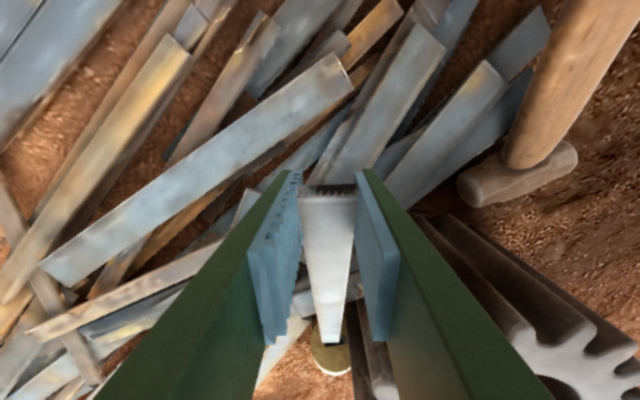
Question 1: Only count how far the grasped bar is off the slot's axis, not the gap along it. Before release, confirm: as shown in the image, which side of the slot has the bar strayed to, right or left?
Left
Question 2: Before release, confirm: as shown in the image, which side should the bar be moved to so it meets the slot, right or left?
Right
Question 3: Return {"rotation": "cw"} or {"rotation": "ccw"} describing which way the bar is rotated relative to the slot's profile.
{"rotation": "cw"}
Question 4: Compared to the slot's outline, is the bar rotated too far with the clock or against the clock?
with
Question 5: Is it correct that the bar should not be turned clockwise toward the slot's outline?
Yes
